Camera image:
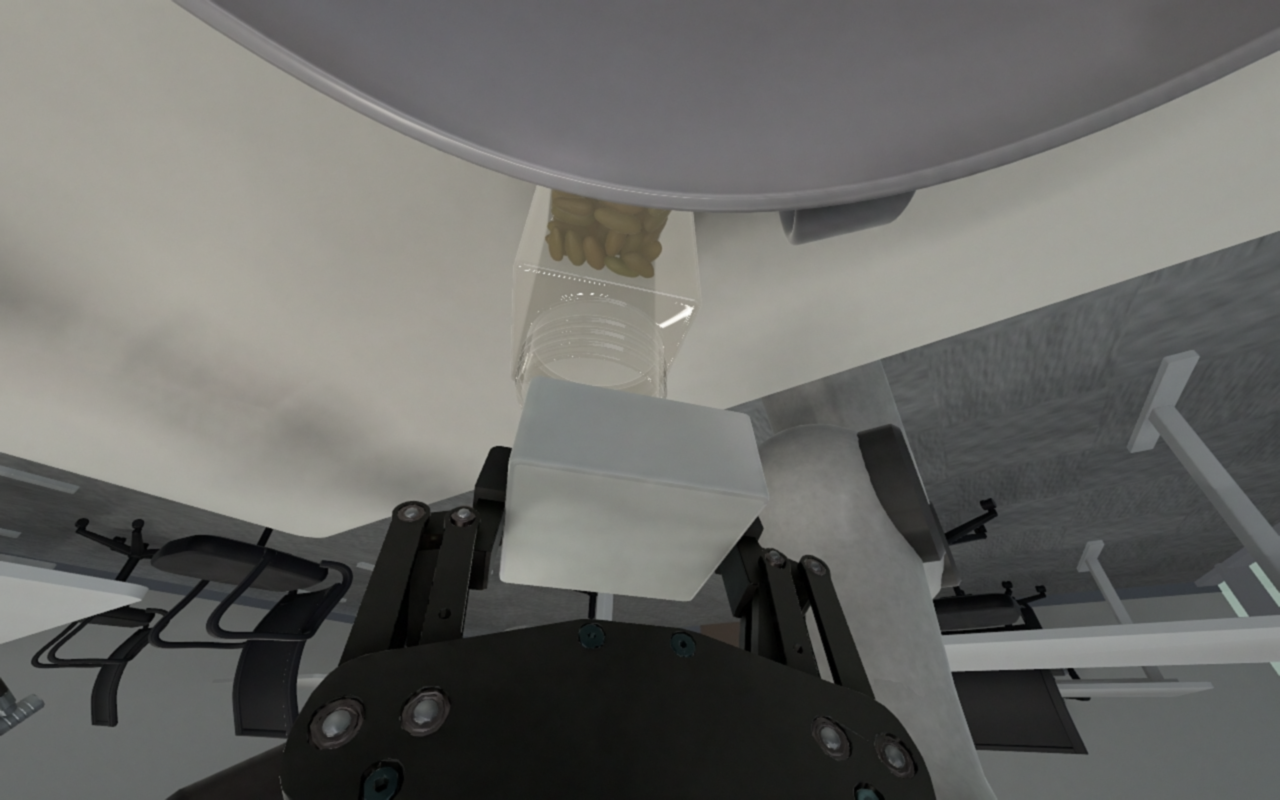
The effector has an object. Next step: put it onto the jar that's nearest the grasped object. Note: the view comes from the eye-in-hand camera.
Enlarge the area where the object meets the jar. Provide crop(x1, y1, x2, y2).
crop(400, 220, 810, 630)
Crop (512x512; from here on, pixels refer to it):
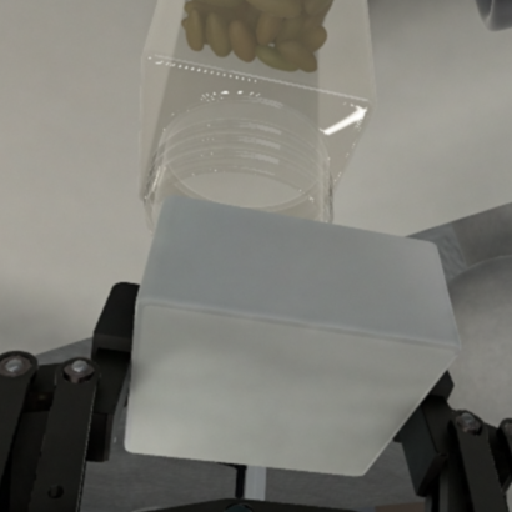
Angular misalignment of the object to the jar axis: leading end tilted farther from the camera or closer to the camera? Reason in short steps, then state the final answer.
If it were straight, the object would be seen about 63° from end-on
It's seen about 52° from end-on
Its rear end leans 63 - 52 = 11° closer to the camera, so its leading end points farther from the camera
=> farther
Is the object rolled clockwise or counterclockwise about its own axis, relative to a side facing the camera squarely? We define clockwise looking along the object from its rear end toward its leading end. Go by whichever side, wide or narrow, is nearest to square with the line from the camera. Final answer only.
clockwise
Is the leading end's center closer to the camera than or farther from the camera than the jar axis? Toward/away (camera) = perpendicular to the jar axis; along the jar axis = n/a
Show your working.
Leading end at (276, 305), jar at (237, 229)
Gap along the axis ≈ 18.8 mm
Pushed straight on, it lands at (280, 238)
Its miss has a component of 6.1 px farther from the camera
Scale that way ≈ 2.26 px/mm
Offset = 6.1 / 2.26 = 2.7 mm
=> farther
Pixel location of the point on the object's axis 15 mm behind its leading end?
(274, 360)
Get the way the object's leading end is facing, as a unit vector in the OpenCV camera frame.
[0.00, -0.69, 0.72]
